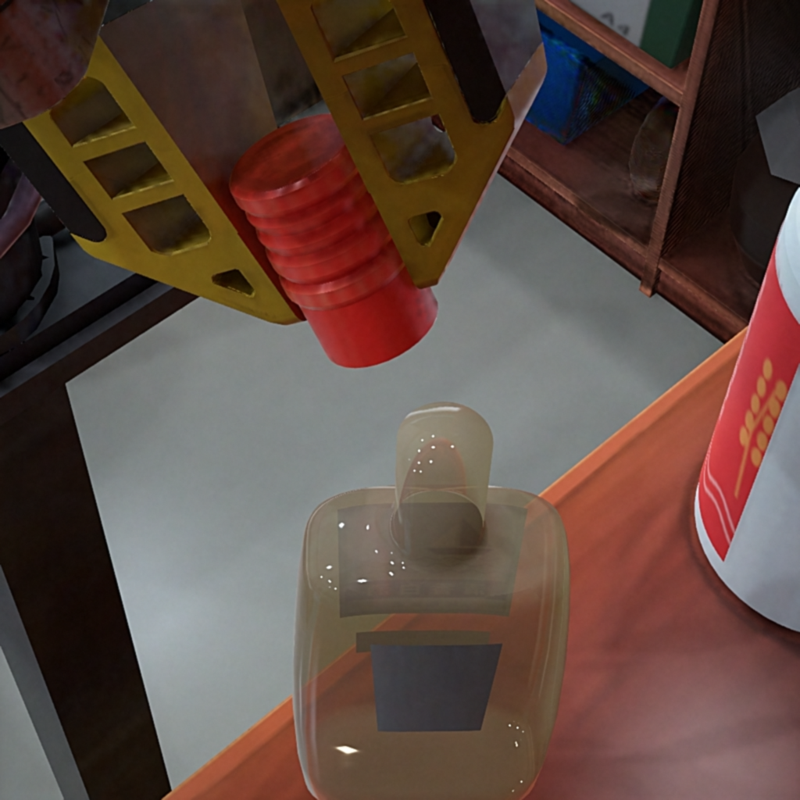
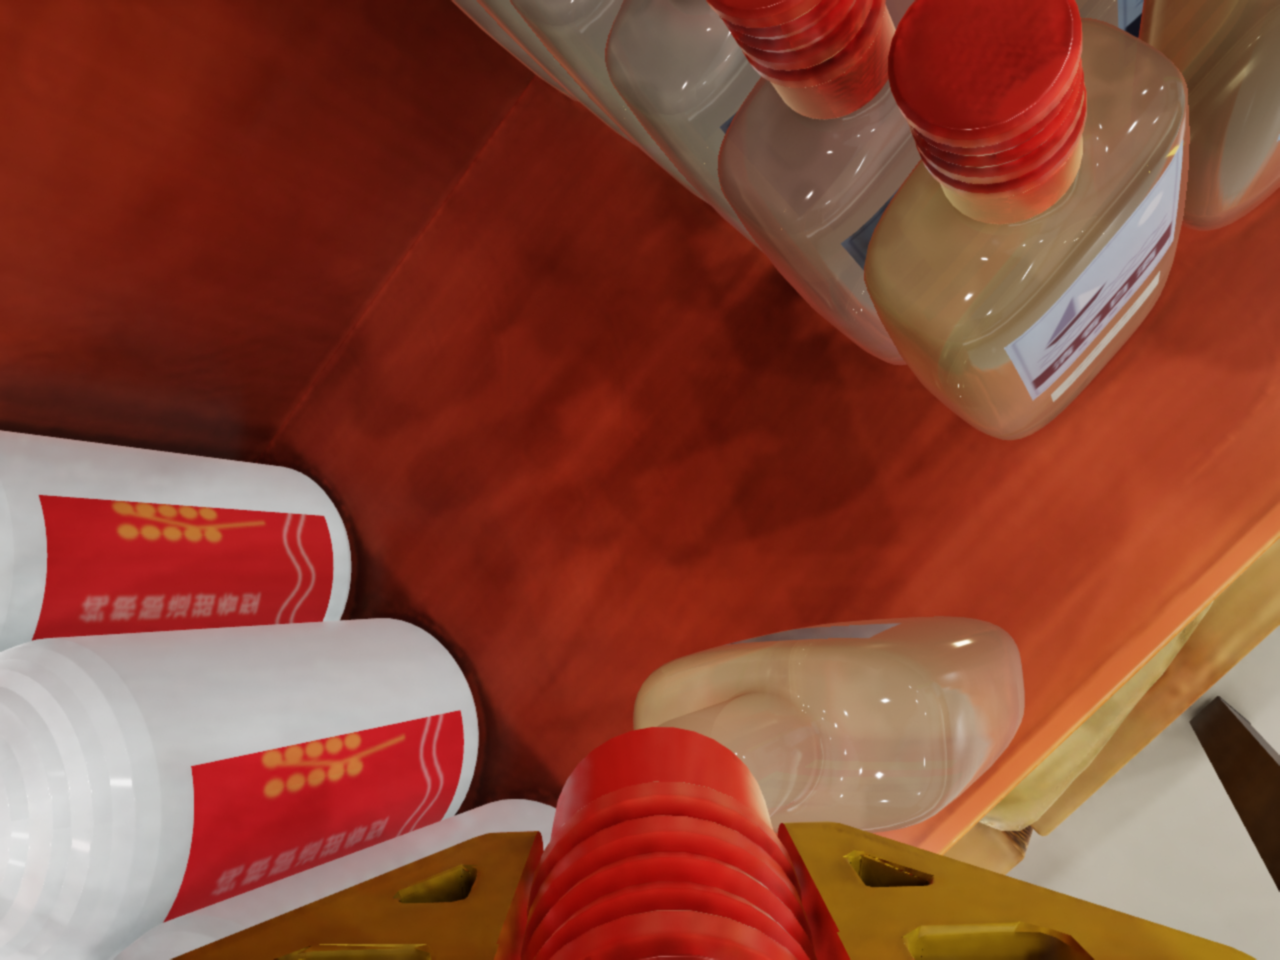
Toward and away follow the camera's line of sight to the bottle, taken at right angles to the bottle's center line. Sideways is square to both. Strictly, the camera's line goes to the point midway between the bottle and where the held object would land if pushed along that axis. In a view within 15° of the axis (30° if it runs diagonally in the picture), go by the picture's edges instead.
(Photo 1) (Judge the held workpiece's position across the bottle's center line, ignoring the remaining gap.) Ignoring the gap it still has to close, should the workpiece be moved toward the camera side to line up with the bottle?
No

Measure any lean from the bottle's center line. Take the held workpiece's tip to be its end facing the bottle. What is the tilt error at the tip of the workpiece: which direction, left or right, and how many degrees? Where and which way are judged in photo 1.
Right, 25°

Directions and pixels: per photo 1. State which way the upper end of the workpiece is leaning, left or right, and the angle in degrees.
Left, 25 degrees

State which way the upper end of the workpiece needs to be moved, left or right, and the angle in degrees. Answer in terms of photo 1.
Right, 25 degrees

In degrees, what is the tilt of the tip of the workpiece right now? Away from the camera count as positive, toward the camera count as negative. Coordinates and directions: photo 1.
-15°

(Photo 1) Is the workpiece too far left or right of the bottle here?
left
